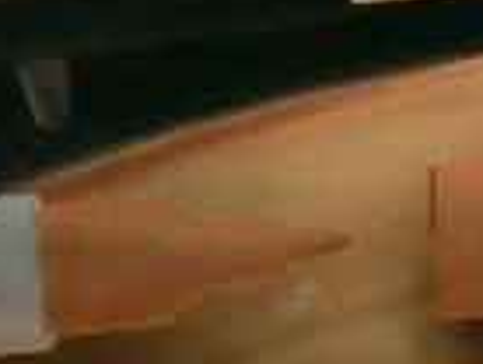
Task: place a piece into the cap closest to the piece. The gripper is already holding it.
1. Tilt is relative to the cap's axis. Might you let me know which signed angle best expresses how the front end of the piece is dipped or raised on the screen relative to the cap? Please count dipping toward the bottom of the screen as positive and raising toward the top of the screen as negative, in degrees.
-4°
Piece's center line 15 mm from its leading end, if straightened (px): (158, 245)
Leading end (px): (349, 239)
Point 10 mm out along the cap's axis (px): (307, 244)
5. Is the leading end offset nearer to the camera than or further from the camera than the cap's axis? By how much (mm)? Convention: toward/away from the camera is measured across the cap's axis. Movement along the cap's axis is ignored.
Unclear from this view: probably between 13.0 mm nearer and 9.0 mm further. A closer look or another angle would help.
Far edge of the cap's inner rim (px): (438, 239)
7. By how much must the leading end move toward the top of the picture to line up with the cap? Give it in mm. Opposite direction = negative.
-0.3
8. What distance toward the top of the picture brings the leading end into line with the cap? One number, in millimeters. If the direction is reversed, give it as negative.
-0.3
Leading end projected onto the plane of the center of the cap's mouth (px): (432, 236)
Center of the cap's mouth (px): (434, 239)
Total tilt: 4 degrees
